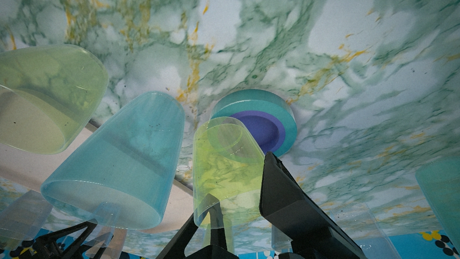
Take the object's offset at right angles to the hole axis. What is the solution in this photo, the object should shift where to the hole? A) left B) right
B
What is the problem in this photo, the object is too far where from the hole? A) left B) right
A
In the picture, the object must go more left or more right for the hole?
More right
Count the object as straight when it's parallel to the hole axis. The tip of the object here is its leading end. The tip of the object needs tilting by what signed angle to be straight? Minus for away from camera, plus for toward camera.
-5°
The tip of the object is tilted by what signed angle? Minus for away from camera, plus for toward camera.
+5°
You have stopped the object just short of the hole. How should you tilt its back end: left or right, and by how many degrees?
Left, 20°
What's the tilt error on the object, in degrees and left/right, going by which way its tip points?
20° left
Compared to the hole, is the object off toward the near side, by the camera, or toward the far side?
Toward the near side, 9.2 mm.
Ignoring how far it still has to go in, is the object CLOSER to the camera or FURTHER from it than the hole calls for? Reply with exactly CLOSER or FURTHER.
CLOSER
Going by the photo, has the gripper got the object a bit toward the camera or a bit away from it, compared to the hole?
A bit toward the camera, 9.2 mm.
